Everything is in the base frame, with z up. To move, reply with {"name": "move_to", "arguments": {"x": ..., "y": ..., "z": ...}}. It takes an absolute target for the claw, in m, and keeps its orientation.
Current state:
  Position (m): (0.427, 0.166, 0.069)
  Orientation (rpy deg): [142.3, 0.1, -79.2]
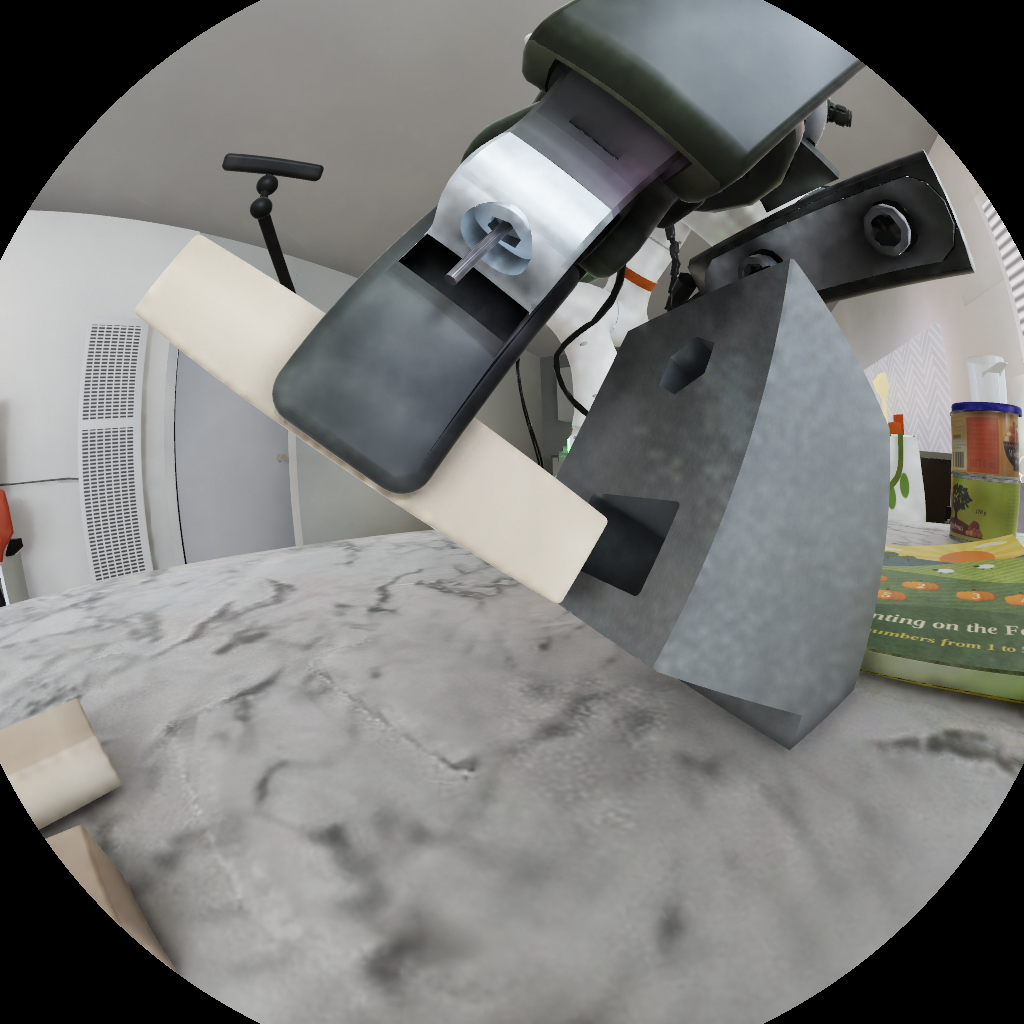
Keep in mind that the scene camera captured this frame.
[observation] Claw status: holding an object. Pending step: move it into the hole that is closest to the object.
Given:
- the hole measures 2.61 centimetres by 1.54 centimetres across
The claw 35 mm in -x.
{"name": "move_to", "arguments": {"x": 0.392, "y": 0.166, "z": 0.069}}
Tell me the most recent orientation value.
[142.3, 0.1, -79.2]
